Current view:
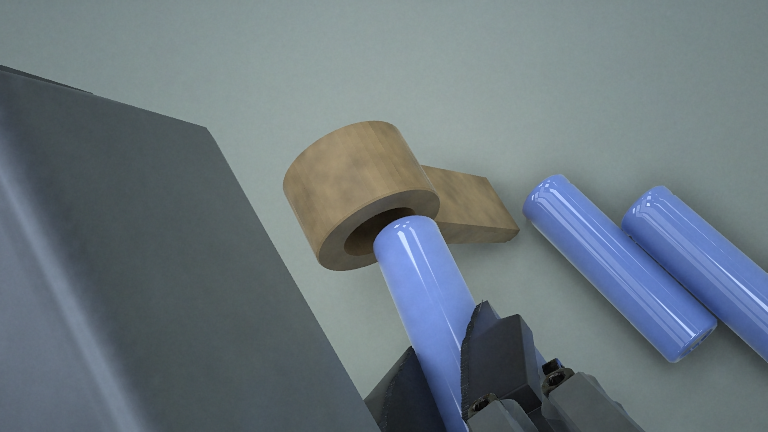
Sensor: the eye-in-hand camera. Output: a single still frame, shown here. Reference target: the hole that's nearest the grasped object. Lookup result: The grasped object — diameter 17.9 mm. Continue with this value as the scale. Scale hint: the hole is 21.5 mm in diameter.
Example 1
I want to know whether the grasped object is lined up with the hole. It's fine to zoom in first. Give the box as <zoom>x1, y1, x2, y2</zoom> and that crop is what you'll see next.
<zoom>290, 150, 560, 420</zoom>
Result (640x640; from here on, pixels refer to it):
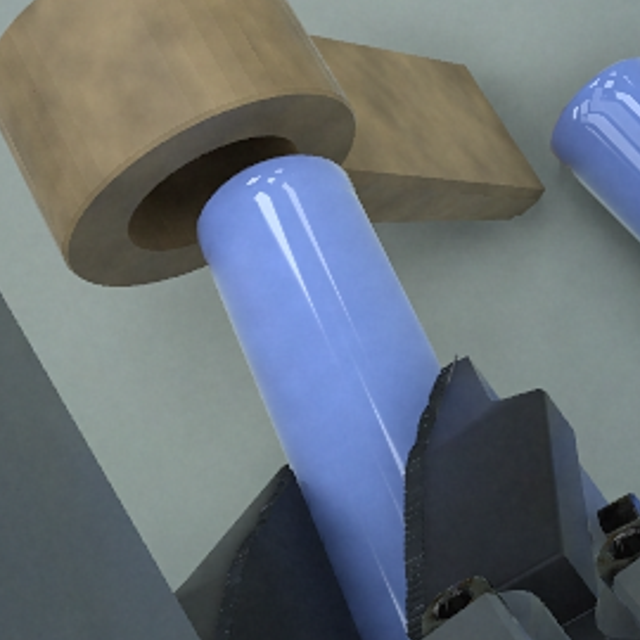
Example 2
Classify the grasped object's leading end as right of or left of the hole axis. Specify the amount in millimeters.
Right, 5.0 mm
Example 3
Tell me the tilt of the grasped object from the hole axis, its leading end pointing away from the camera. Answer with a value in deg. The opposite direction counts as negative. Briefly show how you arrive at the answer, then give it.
If it were straight, the grasped object would be seen about 67° from end-on
It's seen about 53° from end-on
Its tail end leans 67 - 53 = 14° towards the camera, so its leading end points away from the camera
Answer: 14
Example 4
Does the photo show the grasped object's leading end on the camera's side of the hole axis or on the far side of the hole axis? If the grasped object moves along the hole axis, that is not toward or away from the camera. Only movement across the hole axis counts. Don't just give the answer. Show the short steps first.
Leading end at [271, 205], hole at [214, 194]
Gap along the axis ≈ 5.7 mm
Pushed straight in, it lands at [248, 164]
Its miss has a component of 9.9 px towards the camera
Scale that way ≈ 3.68 px/mm
Offset = 9.9 / 3.68 = 2.7 mm
Answer: Camera's side
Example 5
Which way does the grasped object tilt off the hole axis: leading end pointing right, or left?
Right
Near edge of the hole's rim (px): [193, 159]
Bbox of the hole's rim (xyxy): [128, 135, 299, 250]
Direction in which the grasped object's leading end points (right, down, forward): [-0.31, -0.72, 0.62]
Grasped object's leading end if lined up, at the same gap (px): [236, 235]
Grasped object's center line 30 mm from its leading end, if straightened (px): [403, 438]
